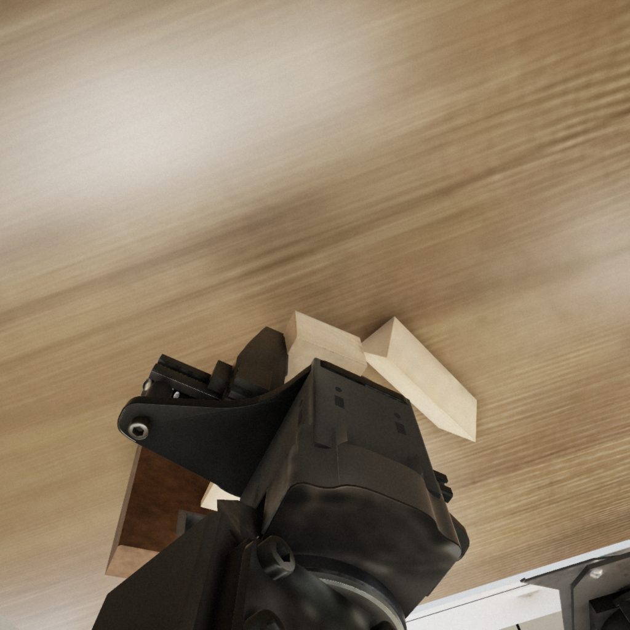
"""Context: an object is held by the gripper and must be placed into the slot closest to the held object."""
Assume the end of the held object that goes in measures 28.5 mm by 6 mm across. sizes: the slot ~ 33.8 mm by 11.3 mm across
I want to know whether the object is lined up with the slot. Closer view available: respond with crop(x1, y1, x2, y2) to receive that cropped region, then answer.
crop(120, 260, 490, 630)
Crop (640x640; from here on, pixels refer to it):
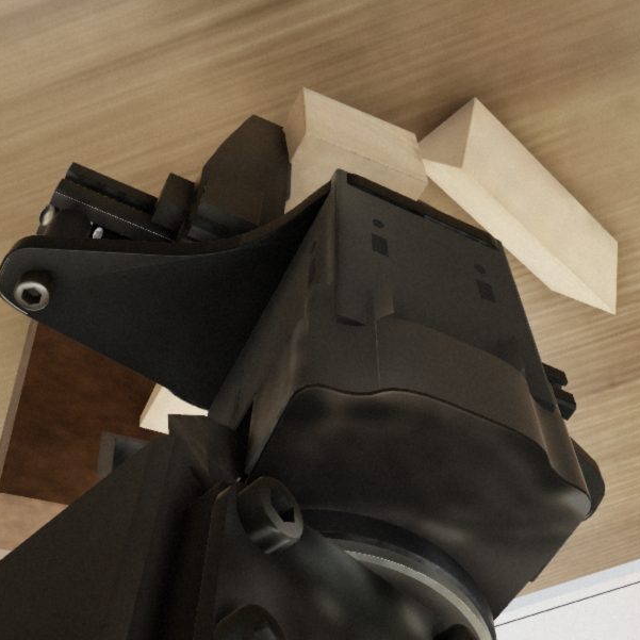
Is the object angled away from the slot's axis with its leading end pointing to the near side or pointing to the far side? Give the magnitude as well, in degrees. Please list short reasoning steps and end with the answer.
If it were straight, the object would be seen about 44° from end-on
It's seen about 48° from end-on
Its back end leans 48 - 44 = 4° to the far side, so its leading end points to the near side
=> near side, 4°
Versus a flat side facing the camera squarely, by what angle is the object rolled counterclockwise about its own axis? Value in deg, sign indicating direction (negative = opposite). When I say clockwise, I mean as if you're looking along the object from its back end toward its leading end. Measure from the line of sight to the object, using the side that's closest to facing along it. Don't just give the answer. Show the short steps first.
Across its leading end, its midline runs from (139, 422) to (248, 452)
Square to the camera, that would run from (144, 408) to (245, 467)
So it's rolled about 20° counterclockwise
=> 20
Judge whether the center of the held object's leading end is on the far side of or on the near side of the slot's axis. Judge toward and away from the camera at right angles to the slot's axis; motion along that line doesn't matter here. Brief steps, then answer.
Leading end at (194, 437), slot at (177, 469)
Gap along the axis ≈ 15.1 mm
Pushed straight in, it lands at (171, 477)
Its miss has a component of 9.4 px to the near side
Scale that way ≈ 3.24 px/mm
Offset = 9.4 / 3.24 = 2.9 mm
=> near side
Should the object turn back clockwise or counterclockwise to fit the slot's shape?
counterclockwise
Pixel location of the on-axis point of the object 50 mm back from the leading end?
(281, 282)
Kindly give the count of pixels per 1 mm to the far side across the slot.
3.2
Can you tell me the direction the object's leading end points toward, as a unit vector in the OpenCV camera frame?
[-0.45, 0.83, 0.33]
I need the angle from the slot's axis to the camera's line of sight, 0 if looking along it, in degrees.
42°
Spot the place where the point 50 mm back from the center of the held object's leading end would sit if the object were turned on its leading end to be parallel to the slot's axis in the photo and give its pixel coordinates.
(279, 290)
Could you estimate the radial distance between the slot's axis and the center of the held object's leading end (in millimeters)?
2.9 mm
